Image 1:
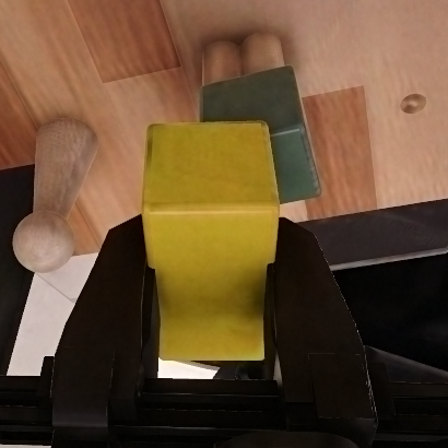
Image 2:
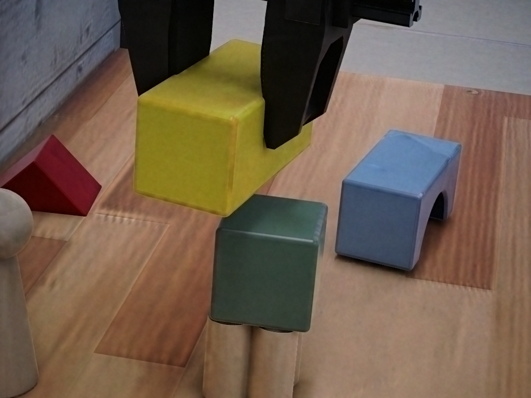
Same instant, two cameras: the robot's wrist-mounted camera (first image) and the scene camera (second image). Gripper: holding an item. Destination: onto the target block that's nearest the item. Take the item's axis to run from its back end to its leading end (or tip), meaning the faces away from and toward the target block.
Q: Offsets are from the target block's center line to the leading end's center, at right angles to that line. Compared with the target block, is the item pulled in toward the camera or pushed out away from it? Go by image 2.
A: Pushed out

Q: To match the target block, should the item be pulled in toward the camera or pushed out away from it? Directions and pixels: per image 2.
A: Pulled in

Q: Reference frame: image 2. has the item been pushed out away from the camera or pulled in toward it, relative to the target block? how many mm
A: pushed out away from the camera, 4.8 mm

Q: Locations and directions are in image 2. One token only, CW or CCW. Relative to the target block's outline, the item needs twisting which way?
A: CCW

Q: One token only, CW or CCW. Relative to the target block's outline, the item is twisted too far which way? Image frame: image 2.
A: CW

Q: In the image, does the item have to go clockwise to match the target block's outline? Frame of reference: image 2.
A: No.

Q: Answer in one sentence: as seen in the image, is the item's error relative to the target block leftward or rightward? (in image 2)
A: Its error is leftward.
